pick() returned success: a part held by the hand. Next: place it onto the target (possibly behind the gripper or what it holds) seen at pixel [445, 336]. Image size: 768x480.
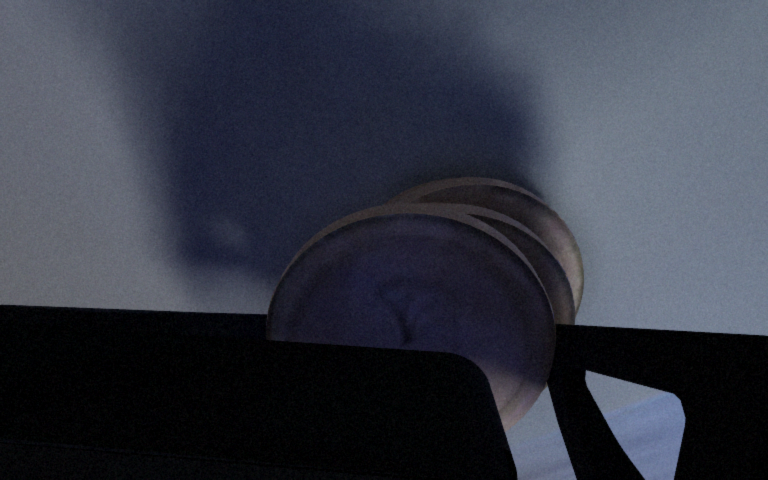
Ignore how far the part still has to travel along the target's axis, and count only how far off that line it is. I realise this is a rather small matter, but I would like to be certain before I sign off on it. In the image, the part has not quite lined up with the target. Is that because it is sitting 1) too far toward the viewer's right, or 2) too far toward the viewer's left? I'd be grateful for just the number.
2
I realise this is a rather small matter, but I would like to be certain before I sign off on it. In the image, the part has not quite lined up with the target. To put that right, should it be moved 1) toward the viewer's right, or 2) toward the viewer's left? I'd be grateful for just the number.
1
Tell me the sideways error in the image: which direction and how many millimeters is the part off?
Left, 10.7 mm
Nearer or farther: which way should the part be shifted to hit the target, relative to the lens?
Farther
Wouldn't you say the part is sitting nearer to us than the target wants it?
Yes
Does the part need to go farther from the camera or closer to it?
Farther from the camera, by 6.4 mm.
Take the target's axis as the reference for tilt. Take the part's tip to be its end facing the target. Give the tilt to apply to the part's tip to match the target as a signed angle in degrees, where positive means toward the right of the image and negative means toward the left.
-5°
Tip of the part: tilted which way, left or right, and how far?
5° to the right
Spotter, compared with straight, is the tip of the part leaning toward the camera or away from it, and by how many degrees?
Away from the camera, 2°
